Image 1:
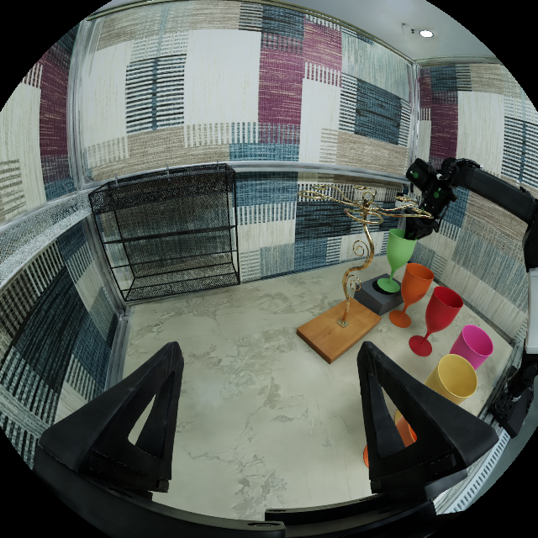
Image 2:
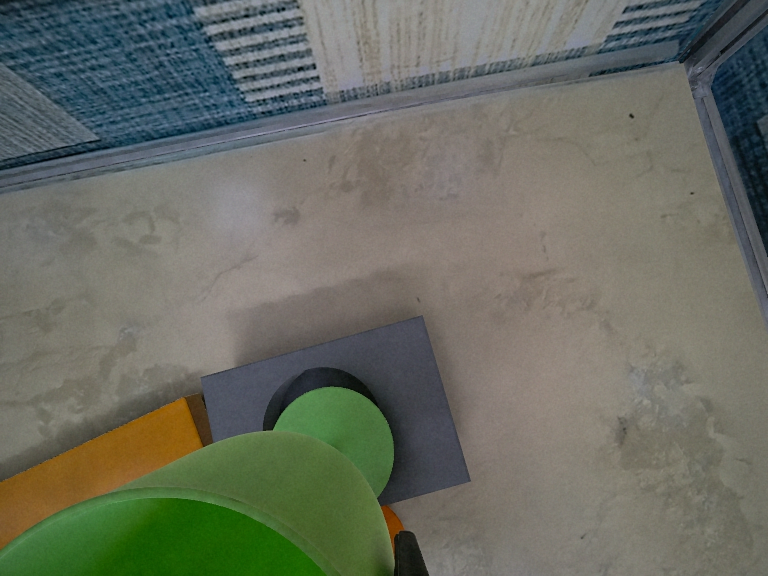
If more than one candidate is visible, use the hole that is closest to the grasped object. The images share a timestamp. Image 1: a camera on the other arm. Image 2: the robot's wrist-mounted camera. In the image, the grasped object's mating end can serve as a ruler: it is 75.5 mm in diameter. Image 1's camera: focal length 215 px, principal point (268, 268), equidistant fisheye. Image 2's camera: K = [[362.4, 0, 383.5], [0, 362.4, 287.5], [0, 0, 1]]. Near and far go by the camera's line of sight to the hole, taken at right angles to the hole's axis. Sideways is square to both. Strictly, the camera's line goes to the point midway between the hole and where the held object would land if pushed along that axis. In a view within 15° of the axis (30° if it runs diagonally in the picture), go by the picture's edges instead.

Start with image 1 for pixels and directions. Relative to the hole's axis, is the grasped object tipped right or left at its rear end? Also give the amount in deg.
0°

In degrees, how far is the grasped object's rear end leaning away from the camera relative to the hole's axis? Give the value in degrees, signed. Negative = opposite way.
1
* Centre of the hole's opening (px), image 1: (383, 287)
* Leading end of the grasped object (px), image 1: (388, 285)
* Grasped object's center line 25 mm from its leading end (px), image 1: (390, 278)
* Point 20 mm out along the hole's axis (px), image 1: (385, 281)
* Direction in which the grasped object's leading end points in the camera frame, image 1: [-0.01, 0.86, 0.50]
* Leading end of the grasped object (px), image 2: (331, 450)
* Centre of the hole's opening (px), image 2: (322, 428)
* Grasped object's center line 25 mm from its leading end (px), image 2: (323, 464)
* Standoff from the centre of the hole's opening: 12.5 mm
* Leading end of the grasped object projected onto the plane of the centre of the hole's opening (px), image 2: (335, 444)
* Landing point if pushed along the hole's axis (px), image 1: (387, 288)
